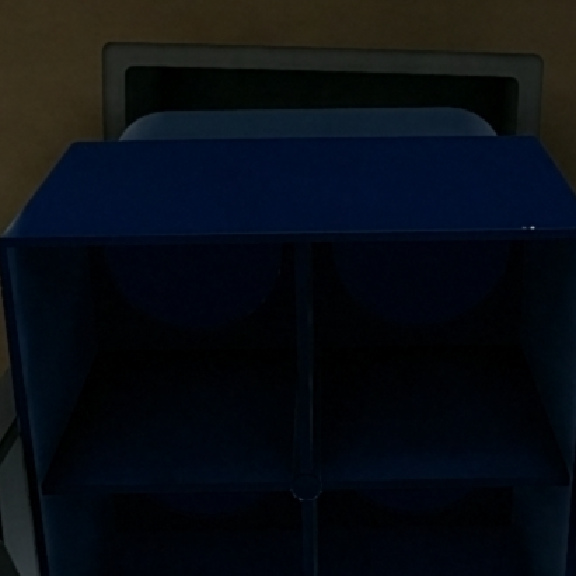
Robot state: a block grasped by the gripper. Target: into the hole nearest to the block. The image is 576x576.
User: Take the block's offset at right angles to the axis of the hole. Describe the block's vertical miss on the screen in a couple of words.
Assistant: Too far down
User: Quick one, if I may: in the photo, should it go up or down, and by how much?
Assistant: Up, 2.7 mm
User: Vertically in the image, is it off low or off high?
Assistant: Low
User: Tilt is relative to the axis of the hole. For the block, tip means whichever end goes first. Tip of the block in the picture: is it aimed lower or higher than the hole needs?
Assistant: higher
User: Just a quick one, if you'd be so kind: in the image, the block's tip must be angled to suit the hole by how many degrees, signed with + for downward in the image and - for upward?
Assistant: +10°
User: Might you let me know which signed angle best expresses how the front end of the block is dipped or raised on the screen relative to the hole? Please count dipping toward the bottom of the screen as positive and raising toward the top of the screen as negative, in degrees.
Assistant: -10°
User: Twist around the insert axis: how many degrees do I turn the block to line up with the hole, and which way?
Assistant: 2°, clockwise
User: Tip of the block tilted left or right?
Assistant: Left
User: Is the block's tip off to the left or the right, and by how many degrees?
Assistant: The left, 4°
